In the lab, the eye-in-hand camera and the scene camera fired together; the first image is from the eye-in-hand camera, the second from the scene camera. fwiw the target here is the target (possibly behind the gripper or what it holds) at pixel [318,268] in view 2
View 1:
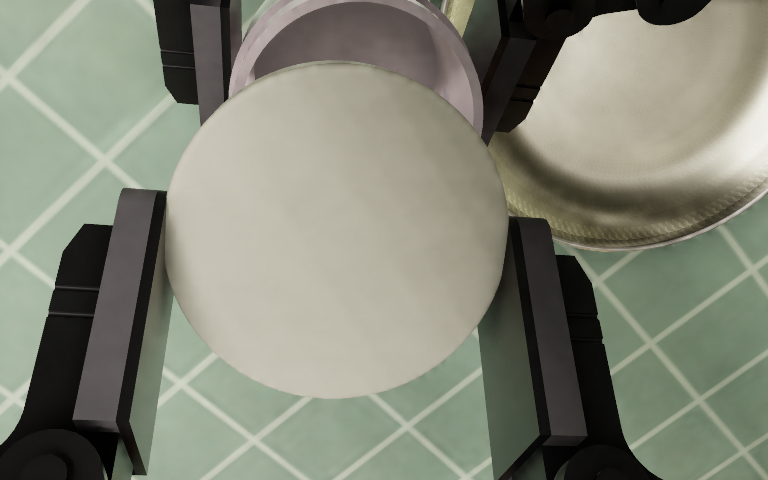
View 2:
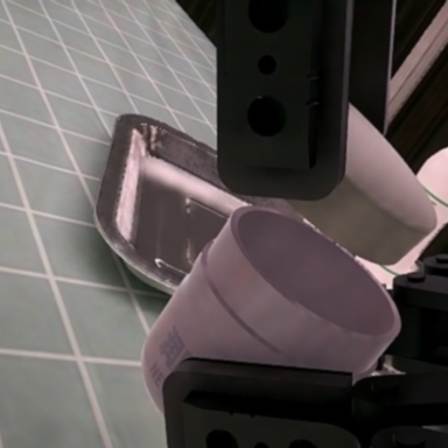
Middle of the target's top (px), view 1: [358, 123]
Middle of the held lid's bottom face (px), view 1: [335, 223]
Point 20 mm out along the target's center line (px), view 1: [367, 159]
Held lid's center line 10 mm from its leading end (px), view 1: [339, 239]
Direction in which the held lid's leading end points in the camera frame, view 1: [-0.12, -0.26, 0.96]
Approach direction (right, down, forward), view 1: [-0.10, -0.42, 0.90]
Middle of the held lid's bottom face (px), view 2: [314, 173]
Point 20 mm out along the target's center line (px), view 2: [370, 197]
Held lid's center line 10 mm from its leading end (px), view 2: [346, 141]
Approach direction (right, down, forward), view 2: [-0.53, 0.75, 0.41]
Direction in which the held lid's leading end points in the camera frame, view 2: [-0.66, 0.63, 0.41]
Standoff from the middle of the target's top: 16.1 mm
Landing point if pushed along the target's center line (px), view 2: [276, 230]
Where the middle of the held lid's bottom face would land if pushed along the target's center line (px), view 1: [332, 188]
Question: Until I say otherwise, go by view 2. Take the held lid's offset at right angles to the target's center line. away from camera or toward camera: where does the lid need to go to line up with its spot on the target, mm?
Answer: toward camera, 4.0 mm
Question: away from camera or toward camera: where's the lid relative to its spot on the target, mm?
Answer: away from camera, 4.0 mm
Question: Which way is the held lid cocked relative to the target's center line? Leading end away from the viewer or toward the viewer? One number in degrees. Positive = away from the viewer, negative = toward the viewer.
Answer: 0.3
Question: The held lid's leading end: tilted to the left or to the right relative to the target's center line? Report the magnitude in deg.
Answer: 9.8 deg left
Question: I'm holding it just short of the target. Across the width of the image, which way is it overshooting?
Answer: To the left.
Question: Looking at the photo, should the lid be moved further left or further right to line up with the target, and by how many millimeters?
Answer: Further right, 12.7 mm
